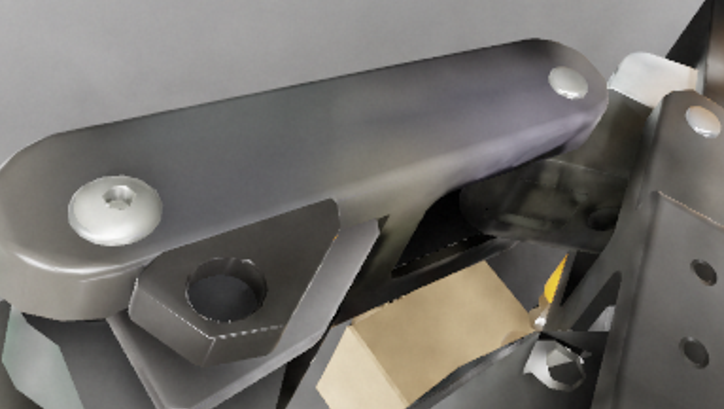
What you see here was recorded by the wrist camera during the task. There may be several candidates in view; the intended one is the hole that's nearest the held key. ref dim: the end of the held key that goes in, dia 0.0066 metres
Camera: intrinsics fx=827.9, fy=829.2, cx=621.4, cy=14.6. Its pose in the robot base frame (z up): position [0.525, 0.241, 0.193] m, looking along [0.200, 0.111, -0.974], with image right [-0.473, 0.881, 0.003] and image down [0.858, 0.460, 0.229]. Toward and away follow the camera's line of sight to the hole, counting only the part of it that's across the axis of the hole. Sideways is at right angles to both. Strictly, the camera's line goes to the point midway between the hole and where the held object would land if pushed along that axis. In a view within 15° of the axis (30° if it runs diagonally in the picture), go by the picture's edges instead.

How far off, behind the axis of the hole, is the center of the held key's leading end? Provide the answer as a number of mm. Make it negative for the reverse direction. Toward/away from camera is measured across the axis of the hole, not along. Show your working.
Leading end at (538, 323), hole at (520, 349)
Gap along the axis ≈ 2.2 mm
Pushed straight in, it lands at (534, 329)
Its miss has a component of 24.9 px away from the viewer
Scale that way ≈ 3.67 px/mm
Offset = 24.9 / 3.67 = 6.8 mm
So: 6.8
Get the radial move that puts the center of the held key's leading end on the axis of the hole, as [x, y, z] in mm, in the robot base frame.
[2.0, -1.8, 6.2]
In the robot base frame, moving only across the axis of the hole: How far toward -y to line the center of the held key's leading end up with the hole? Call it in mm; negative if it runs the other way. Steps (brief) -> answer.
Move to the right ≈ 0.1 mm, along [0.09, 0.96, 0.26]
Move away from the viewer ≈ -6.8 mm, along [-0.30, 0.28, -0.91]
y: 0.1 × 0.96 + -6.8 × 0.28 = -1.8 mm
So: 1.8
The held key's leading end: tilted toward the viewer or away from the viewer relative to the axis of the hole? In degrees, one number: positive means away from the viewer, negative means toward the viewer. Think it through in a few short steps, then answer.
Leading end at (538, 323)
10 mm back along its center line: (557, 298)
If it were straight, that would be at (556, 298)
The difference has a component of 0.2 px toward the viewer
At about 3.5 px/mm, that's 0.2 / 3.5 = 0.1 mm
Its back end leans asin(0.1 / 10) = 1° that way, so its leading end points away from the viewer
So: 1
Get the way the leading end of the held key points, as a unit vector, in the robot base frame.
[0.95, -0.01, -0.32]
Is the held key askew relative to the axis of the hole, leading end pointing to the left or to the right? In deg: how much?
Left, 1°
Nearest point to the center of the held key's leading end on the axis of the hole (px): (524, 344)
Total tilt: 1°
